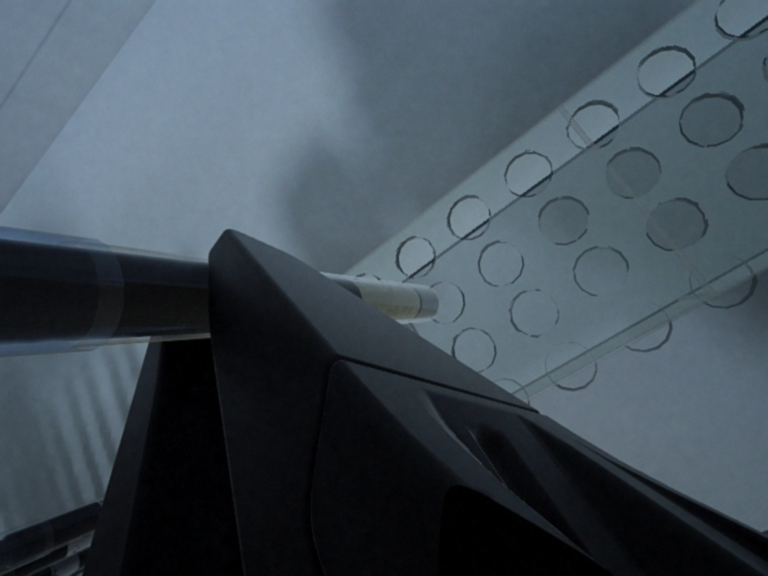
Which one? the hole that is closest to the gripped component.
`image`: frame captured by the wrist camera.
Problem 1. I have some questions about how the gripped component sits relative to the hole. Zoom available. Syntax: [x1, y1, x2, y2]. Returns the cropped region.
[340, 230, 480, 370]
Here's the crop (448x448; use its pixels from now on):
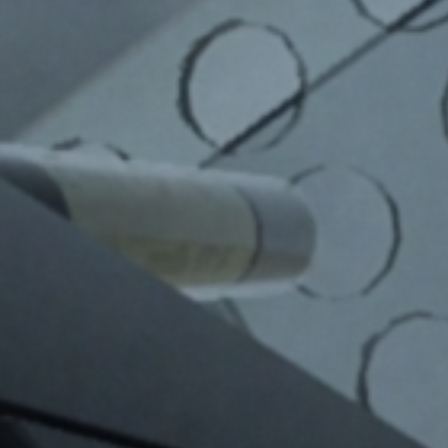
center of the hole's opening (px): [329, 232]
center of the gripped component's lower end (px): [267, 236]
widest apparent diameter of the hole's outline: 135 px
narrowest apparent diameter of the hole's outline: 126 px
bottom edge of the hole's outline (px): [329, 300]
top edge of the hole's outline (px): [329, 164]
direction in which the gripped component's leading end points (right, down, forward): [0.44, 0.04, 0.90]
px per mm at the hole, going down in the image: 11.5
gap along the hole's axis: 10.6 mm
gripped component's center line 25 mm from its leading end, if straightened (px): [132, 236]
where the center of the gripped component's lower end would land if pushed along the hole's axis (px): [311, 236]

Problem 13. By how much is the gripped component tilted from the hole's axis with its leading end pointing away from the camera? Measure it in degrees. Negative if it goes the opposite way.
0

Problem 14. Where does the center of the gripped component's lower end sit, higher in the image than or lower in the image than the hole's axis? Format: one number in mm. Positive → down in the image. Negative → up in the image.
0.4

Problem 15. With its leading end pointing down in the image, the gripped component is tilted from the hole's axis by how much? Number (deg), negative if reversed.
1

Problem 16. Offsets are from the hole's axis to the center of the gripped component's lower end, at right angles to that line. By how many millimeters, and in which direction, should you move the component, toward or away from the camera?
1.7 mm toward the camera
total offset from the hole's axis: 1.7 mm
